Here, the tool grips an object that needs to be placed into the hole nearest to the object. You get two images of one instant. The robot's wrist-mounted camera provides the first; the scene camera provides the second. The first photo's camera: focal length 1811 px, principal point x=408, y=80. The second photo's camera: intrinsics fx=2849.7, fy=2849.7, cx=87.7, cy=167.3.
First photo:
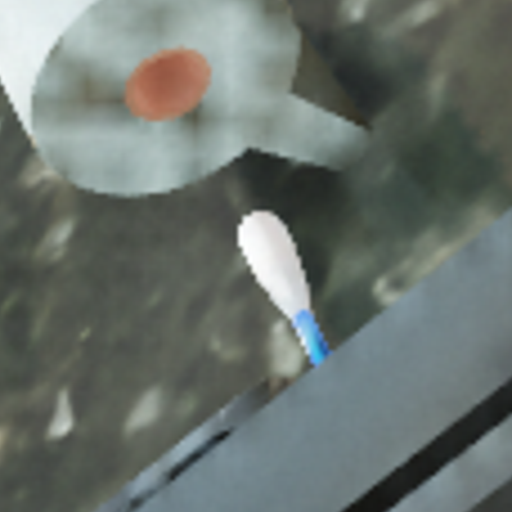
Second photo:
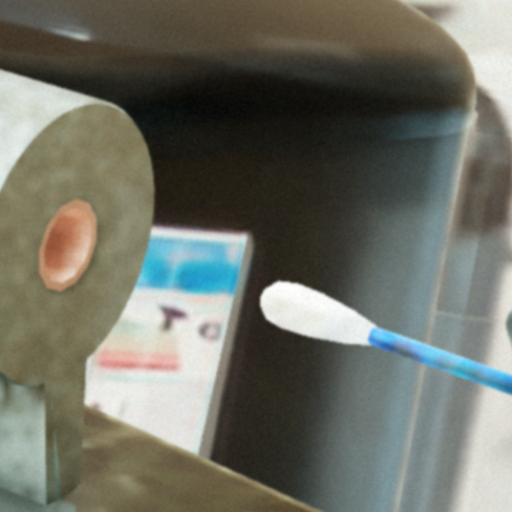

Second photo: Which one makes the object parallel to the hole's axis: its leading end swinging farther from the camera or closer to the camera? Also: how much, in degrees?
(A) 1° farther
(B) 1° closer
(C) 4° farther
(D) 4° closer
D
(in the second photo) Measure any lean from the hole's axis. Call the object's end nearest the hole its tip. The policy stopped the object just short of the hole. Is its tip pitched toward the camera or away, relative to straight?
Its tip is pitched away from the camera.
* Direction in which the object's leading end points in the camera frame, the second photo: [-0.75, -0.25, 0.61]
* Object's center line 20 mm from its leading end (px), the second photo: x=397, y=344
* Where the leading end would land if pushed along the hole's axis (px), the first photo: x=166, y=74
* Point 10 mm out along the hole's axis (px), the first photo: x=195, y=130
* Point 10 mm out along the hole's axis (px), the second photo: x=130, y=266
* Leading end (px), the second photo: x=265, y=297
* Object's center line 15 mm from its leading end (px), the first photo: x=297, y=307
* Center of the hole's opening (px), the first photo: x=168, y=84
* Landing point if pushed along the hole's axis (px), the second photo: x=74, y=233
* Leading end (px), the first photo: x=254, y=218
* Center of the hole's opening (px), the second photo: x=68, y=245
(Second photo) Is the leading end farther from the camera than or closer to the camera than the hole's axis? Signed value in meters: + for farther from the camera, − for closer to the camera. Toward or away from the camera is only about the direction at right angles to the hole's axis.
0.0005
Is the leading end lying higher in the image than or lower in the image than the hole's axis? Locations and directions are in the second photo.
Higher
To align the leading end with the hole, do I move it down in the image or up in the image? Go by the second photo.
Down
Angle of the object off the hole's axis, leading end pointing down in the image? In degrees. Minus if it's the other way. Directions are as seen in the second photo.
-1
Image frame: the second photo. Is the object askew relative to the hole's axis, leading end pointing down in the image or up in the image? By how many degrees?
1° up
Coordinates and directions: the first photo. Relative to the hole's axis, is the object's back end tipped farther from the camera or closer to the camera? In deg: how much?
1° farther
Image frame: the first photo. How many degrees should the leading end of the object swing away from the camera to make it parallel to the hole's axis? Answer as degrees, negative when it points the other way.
1
